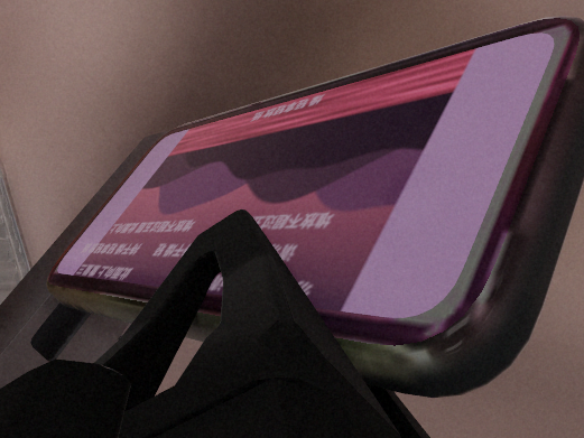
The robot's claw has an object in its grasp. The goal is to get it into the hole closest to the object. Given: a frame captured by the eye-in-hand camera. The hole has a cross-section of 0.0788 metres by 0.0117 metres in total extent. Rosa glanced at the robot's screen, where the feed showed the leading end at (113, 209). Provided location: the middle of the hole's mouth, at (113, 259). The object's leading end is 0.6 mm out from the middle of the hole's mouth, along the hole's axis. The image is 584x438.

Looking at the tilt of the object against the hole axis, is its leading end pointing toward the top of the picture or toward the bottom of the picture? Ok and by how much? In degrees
Down, 1°
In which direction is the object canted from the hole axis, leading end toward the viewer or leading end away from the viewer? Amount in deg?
Toward, 1°
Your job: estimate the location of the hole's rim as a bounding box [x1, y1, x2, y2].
[27, 170, 185, 364]
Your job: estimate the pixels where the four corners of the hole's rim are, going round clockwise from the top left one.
(166, 170), (185, 190), (51, 364), (27, 342)
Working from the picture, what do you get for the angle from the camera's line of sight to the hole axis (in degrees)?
24°
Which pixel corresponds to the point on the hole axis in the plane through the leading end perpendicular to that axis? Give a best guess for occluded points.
(114, 259)
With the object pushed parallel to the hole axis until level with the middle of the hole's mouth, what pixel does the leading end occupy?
(112, 209)
